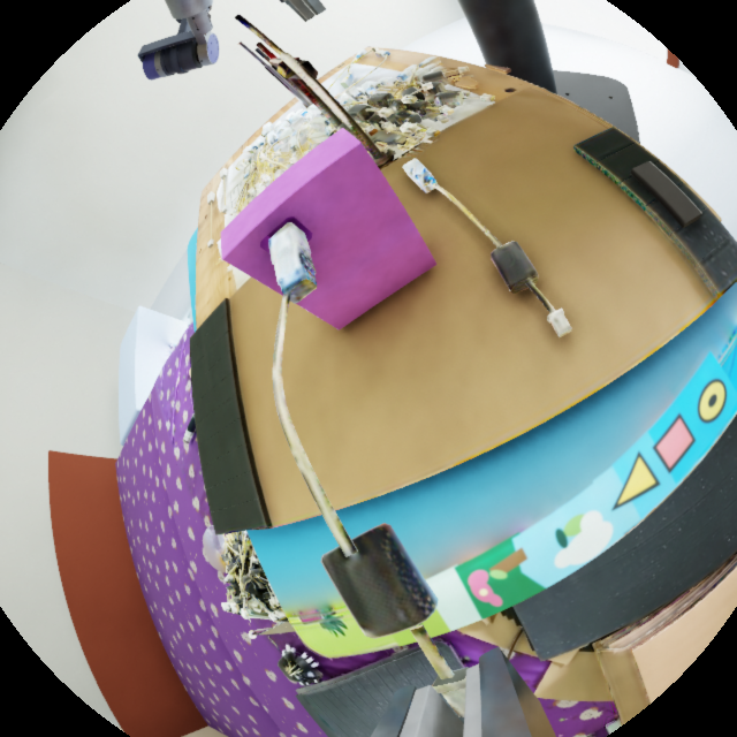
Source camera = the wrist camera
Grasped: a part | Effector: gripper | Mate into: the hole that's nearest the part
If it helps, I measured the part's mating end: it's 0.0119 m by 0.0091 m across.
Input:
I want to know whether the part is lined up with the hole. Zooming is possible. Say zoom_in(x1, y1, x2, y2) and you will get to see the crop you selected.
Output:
zoom_in(220, 140, 380, 300)
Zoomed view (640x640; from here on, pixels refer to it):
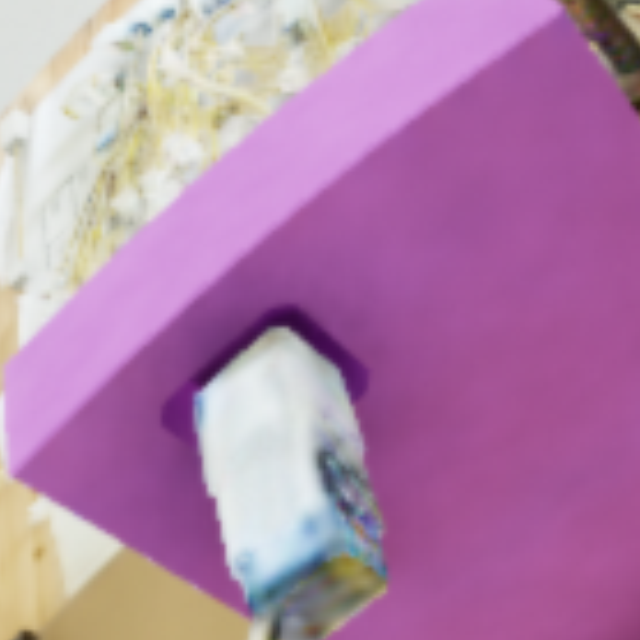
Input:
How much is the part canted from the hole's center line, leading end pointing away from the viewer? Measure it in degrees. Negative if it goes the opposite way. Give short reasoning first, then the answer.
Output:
If it were straight, the part would be seen about 36° from end-on
It's seen about 34° from end-on
Its back end leans 36 - 34 = 2° toward the viewer, so its leading end points away from the viewer
Answer: 2
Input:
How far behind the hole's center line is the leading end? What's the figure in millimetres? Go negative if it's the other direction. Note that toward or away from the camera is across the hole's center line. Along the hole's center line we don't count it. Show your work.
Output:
Leading end at (264, 384), hole at (265, 397)
Gap along the axis ≈ 5.8 mm
Pushed straight in, it lands at (253, 351)
Its miss has a component of 47.1 px toward the viewer
Scale that way ≈ 8.23 px/mm
Offset = 47.1 / 8.23 = 5.7 mm
Answer: -5.7
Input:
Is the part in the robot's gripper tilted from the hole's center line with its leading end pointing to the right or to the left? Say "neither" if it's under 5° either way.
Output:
neither
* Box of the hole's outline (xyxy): [148, 295, 381, 489]
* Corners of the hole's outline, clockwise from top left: (148, 417), (284, 295), (381, 381), (250, 489)
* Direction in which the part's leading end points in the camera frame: [-0.34, -0.82, 0.45]
